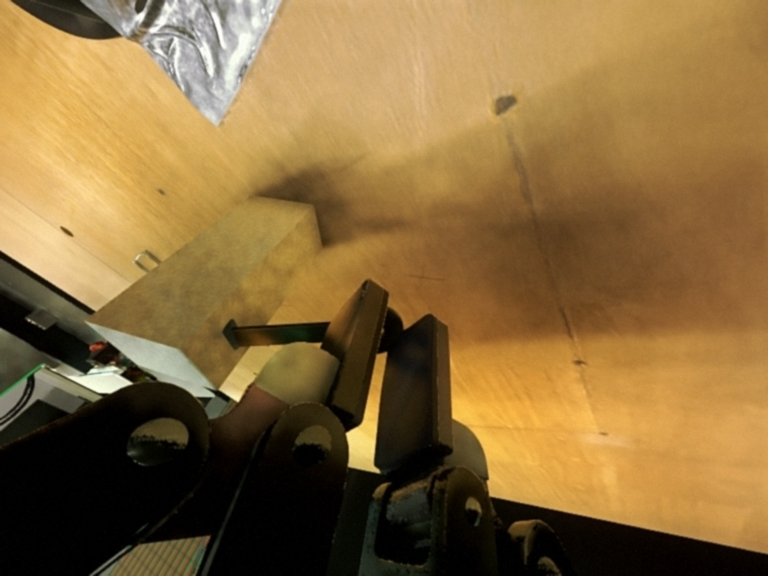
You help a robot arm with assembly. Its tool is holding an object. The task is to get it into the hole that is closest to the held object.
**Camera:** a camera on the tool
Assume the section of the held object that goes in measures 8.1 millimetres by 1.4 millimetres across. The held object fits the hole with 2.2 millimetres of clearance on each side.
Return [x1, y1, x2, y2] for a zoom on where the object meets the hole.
[160, 260, 330, 430]
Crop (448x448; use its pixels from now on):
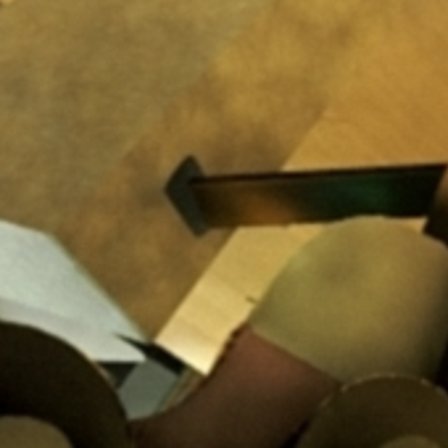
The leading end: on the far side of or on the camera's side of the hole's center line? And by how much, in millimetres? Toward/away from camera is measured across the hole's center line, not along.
2.3 mm to the camera's side
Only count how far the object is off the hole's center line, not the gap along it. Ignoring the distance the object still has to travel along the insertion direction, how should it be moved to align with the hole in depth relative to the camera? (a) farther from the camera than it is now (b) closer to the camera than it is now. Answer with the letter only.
a
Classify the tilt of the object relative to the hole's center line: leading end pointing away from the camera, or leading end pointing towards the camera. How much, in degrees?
6 degrees towards
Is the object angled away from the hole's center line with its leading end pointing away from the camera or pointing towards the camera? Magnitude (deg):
6 degrees towards
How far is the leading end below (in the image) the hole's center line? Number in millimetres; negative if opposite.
0.6
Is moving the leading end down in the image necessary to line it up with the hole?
no
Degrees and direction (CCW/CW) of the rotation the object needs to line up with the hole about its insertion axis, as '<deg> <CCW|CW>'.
13 CCW
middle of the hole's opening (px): (195, 198)
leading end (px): (195, 204)
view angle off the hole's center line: 53 degrees
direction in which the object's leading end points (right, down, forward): [-1.00, 0.05, 0.02]
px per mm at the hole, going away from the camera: 5.2
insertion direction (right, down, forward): [-0.96, -0.20, 0.21]
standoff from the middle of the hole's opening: 2.0 mm
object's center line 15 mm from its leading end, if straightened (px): (302, 233)
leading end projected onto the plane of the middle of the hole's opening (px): (181, 200)
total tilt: 18 degrees
